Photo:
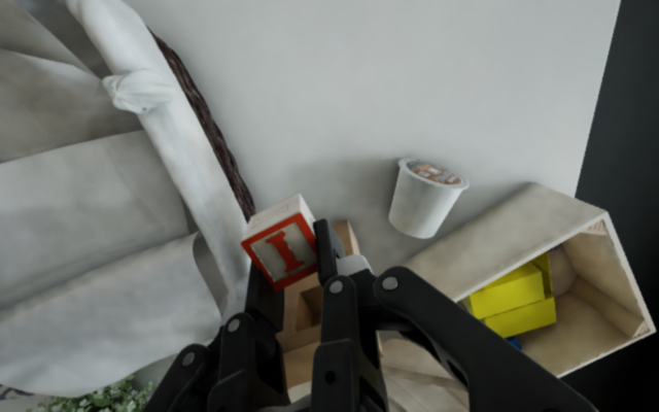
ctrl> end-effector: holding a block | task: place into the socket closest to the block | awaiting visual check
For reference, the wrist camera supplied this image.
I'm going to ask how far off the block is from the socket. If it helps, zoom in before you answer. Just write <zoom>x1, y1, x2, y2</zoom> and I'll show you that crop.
<zoom>230, 120, 450, 340</zoom>
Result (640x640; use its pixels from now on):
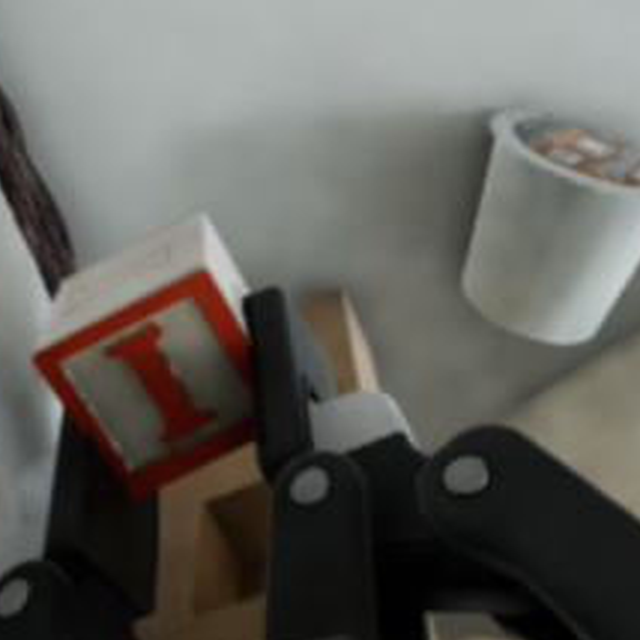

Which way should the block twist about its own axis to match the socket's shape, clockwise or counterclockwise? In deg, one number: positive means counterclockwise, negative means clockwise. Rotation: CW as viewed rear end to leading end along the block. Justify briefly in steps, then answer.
Across its leading end, its midline runs from (135, 450) to (284, 375)
Matched to the socket, that would run from (136, 445) to (284, 380)
So it's rolled about 6° counterclockwise
Final answer: -6

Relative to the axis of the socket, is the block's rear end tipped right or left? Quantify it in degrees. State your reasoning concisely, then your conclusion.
Leading end at (209, 413)
20 mm back along its center line: (152, 321)
If it were straight, that would be at (158, 318)
The difference has a component of 5.9 px left
At about 6.1 px/mm, that's 5.9 / 6.1 = 1.0 mm
Its rear end leans asin(1.0 / 20) = 3° that way, so its leading end points right
Final answer: 3 degrees left

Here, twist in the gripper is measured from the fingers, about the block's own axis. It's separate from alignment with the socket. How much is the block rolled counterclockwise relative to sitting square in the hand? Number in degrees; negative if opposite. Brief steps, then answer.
Across its leading end, its midline runs from (135, 450) to (284, 375)
Square in the fingers, that would run from (136, 444) to (284, 381)
So it's rolled about 7° counterclockwise
Final answer: +7

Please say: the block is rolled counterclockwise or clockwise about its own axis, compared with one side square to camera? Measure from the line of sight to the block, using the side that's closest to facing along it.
Clockwise

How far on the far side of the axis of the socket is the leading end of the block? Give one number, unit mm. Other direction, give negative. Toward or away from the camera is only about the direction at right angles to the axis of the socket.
+0.1
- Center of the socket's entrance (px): (270, 528)
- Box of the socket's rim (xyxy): [189, 451, 352, 619]
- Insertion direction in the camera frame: [0.40, 0.85, 0.34]
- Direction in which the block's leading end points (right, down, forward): [0.44, 0.83, 0.34]
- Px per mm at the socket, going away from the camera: 3.3
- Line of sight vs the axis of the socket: 54 degrees
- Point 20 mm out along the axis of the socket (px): (224, 445)
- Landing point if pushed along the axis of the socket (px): (271, 527)
